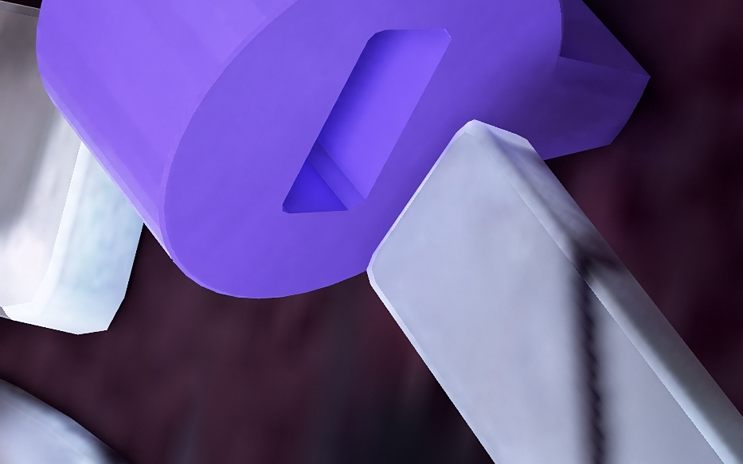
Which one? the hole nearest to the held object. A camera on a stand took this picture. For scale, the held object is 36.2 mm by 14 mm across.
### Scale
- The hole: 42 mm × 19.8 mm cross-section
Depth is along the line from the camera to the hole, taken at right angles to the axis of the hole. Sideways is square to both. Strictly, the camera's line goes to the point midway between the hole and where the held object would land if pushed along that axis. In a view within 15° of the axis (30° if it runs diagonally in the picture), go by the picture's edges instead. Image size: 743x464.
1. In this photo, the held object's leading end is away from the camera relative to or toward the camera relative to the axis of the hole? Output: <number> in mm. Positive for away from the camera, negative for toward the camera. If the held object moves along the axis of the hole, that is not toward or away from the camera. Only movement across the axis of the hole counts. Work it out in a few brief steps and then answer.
Leading end at (439, 200), hole at (366, 122)
Gap along the axis ≈ 19.5 mm
Pushed straight in, it lands at (380, 129)
Its miss has a component of 14.3 px away from the camera
Scale that way ≈ 3.17 px/mm
Offset = 14.3 / 3.17 = 4.5 mm
Answer: 4.5
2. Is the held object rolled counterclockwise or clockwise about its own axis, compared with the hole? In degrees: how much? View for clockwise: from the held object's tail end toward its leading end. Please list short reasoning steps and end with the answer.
Across its leading end, its midline runs from (386, 276) to (492, 122)
Matched to the hole, that would run from (402, 279) to (476, 119)
So it's rolled about 12° clockwise
Answer: clockwise, 12°
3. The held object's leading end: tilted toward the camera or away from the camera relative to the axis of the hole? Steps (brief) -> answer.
If it were straight, the held object would be seen about 57° from end-on
It's seen about 46° from end-on
Its tail end leans 57 - 46 = 11° toward the camera, so its leading end points away from the camera
Answer: away
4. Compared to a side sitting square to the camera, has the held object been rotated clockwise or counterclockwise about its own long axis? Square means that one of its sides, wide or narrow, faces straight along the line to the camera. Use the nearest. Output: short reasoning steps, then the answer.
Across its leading end, its midline runs from (386, 276) to (492, 122)
Square to the camera, that would run from (359, 258) to (518, 141)
So it's rolled about 26° counterclockwise
Answer: counterclockwise
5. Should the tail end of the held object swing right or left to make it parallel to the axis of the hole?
right
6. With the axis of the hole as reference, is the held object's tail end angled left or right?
left
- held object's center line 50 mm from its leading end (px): (566, 372)
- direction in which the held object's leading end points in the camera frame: [-0.39, -0.57, 0.73]
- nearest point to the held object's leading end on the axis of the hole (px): (425, 193)
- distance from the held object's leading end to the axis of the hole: 4.6 mm
